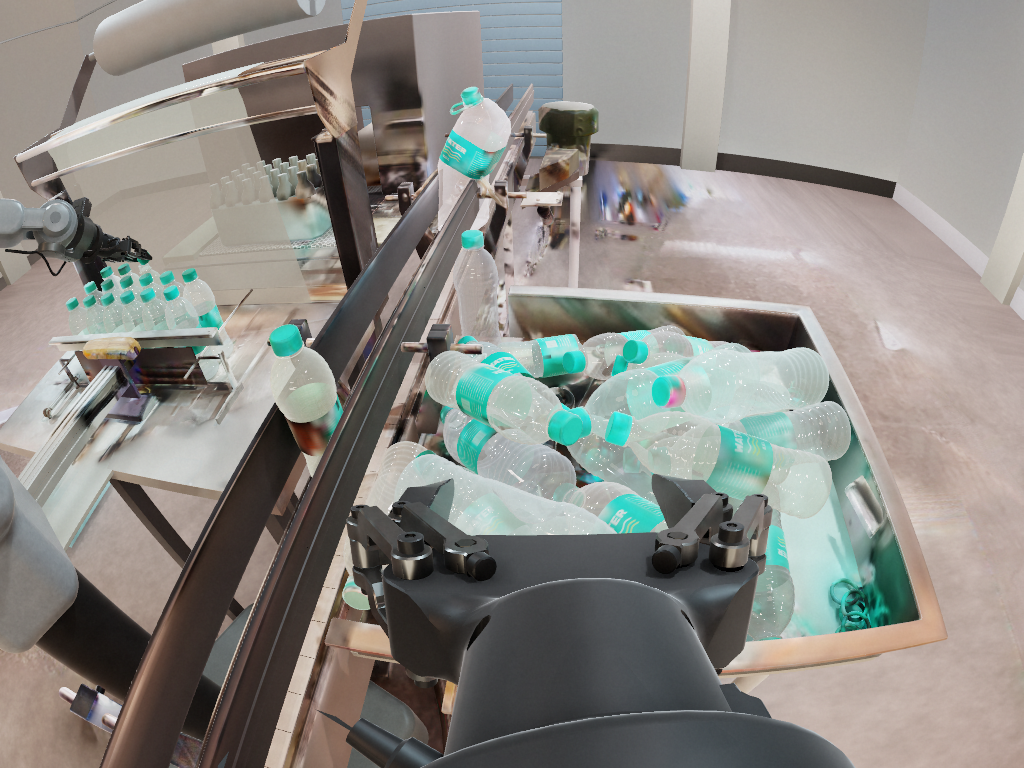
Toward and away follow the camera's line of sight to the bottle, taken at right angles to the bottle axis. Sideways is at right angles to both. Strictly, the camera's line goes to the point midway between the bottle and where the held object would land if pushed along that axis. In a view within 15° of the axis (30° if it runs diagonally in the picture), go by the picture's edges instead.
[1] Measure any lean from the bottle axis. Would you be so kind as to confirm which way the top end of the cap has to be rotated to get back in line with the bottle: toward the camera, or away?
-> Away
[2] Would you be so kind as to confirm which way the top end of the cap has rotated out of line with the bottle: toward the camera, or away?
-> Toward
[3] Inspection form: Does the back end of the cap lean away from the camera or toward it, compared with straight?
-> The back end leans 17° toward the camera.
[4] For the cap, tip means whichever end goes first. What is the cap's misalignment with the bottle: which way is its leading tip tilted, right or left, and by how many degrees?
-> Right, 16 degrees
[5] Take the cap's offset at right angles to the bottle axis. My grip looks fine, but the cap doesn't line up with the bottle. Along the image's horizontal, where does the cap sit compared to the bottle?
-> To the right of it.
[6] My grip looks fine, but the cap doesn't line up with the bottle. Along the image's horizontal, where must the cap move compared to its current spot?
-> To the left of it.
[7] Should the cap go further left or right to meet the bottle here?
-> left
